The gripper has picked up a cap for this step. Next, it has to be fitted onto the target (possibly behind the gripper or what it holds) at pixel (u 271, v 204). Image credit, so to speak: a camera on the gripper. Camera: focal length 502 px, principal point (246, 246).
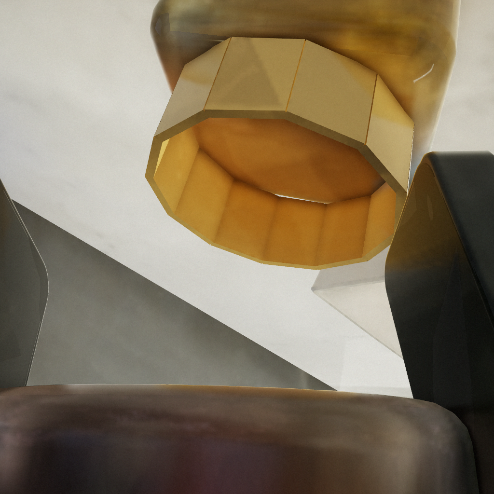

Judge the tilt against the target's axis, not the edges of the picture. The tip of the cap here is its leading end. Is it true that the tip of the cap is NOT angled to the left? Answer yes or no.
no

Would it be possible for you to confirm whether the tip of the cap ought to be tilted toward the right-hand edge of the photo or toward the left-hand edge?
It ought to be tilted toward the right-hand edge.

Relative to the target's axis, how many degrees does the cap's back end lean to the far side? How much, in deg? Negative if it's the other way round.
7

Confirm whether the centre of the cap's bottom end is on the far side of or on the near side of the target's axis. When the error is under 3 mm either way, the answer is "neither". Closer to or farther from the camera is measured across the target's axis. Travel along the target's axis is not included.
Near side

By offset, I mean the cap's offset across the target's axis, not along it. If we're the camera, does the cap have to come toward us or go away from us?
away from us

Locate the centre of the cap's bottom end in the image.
(213, 402)

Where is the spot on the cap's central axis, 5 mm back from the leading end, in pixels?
(211, 456)

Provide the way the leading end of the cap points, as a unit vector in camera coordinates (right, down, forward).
[0.02, -0.93, 0.36]

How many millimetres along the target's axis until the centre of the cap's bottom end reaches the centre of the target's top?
31.5 mm

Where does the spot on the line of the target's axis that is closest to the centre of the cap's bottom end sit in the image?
(215, 420)

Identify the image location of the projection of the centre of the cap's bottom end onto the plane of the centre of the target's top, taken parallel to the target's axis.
(278, 159)
